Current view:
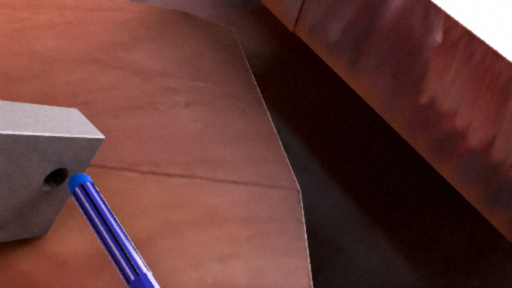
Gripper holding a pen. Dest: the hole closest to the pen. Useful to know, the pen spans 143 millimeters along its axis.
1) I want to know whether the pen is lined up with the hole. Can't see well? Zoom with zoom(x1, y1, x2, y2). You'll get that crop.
zoom(0, 110, 170, 280)
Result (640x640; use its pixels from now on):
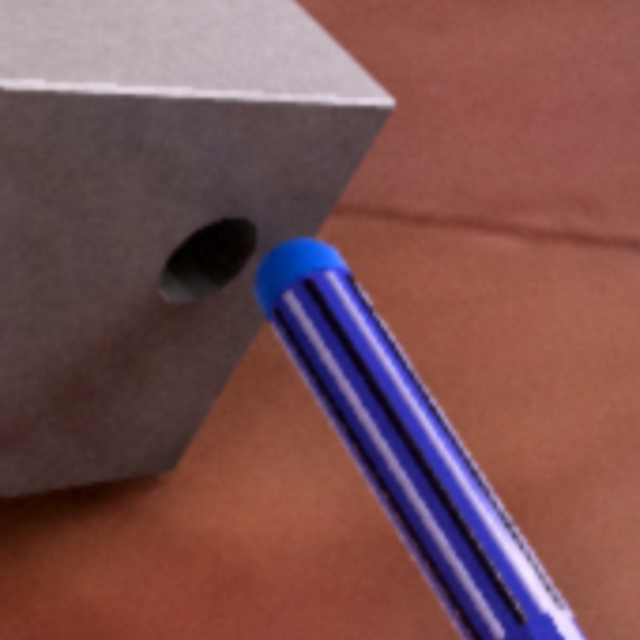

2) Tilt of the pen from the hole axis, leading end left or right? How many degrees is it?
Right, 9°

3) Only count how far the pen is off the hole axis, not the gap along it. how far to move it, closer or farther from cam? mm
closer, 2 mm

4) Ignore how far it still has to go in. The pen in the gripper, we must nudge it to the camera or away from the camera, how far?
To the camera, 2 mm.

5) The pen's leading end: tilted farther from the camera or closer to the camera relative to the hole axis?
Farther

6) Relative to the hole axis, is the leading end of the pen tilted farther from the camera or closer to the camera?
Farther
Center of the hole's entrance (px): [209, 260]
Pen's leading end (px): [288, 262]
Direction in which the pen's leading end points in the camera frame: [-0.59, -0.65, 0.48]
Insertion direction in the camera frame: [-0.71, -0.61, 0.36]
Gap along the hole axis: 3 mm
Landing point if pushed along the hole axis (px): [261, 233]
